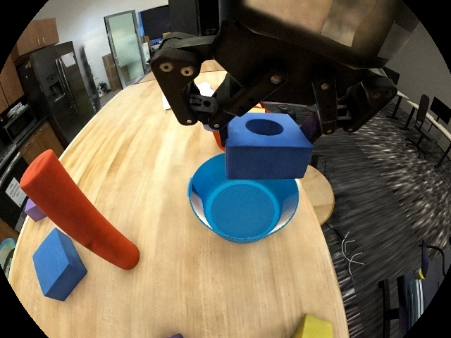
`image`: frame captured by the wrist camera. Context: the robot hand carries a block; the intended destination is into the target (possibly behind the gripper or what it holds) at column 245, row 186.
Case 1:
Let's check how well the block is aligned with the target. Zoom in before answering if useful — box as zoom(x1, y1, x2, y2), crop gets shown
zoom(150, 80, 340, 270)
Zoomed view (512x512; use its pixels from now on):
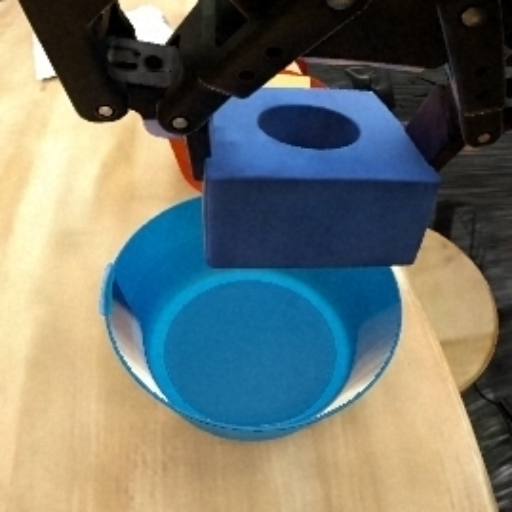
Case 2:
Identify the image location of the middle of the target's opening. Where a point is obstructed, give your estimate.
[256, 286]
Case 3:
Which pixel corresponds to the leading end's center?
[297, 206]
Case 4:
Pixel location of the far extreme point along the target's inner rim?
[270, 192]
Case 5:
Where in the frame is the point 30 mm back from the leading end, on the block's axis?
[305, 140]
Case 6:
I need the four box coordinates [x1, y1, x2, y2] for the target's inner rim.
[112, 193, 398, 424]
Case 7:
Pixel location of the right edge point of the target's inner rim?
[399, 303]
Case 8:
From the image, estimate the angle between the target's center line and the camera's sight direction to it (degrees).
38°
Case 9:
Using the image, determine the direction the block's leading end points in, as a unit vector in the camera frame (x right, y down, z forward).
[0.01, 0.78, 0.63]
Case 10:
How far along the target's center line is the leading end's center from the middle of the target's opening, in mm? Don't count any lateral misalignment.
19.2 mm
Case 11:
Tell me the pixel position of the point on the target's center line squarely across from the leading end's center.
[259, 254]
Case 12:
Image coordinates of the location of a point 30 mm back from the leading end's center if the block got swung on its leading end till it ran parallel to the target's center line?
[305, 144]
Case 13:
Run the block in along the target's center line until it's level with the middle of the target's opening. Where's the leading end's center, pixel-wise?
[292, 239]
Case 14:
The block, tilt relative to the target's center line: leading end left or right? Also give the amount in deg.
0°
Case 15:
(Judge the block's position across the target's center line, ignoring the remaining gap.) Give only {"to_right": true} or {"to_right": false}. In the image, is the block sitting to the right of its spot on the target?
{"to_right": true}
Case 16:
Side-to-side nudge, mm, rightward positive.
-12.5 mm
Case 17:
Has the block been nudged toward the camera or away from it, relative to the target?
Away from it
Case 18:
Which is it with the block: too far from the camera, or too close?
Too far from the camera, 28.5 mm.
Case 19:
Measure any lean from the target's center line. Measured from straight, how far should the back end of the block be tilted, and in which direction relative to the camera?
7°, toward the camera
